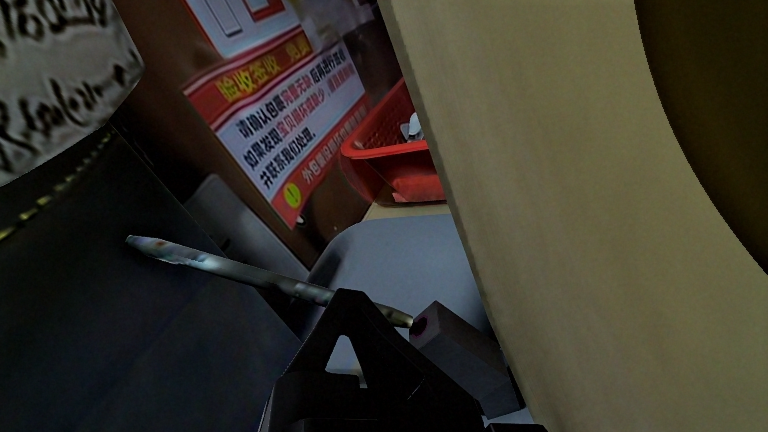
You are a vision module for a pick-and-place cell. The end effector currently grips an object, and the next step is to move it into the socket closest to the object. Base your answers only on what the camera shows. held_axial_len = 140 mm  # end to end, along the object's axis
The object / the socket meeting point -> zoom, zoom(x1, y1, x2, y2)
zoom(350, 270, 450, 370)
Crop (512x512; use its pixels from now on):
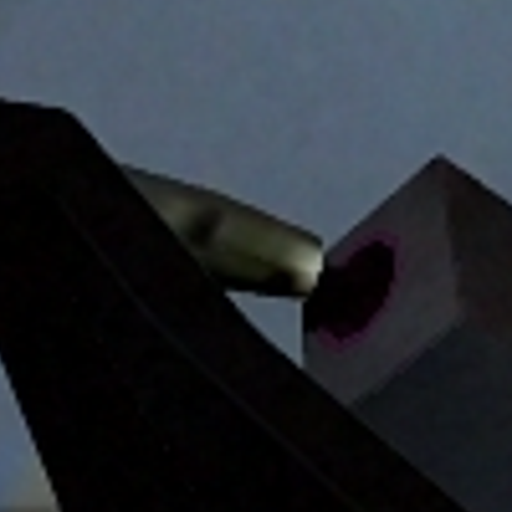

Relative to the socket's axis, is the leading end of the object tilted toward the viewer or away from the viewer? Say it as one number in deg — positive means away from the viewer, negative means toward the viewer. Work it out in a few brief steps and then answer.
If it were straight, the object would be seen about 62° from end-on
It's seen about 74° from end-on
Its rear end leans 74 - 62 = 12° away from the viewer, so its leading end points toward the viewer
Answer: -12

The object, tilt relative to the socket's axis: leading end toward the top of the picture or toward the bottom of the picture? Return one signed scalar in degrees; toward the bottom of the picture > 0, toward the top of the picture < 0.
-17
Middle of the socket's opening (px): (359, 289)
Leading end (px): (311, 268)
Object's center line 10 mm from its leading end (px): (217, 240)
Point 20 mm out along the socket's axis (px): (202, 184)
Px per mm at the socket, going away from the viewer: 5.1
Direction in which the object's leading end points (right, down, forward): [0.95, 0.31, 0.11]
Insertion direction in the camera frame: [0.78, 0.58, 0.24]
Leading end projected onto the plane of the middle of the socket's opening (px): (342, 288)
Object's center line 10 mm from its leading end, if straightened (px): (234, 216)
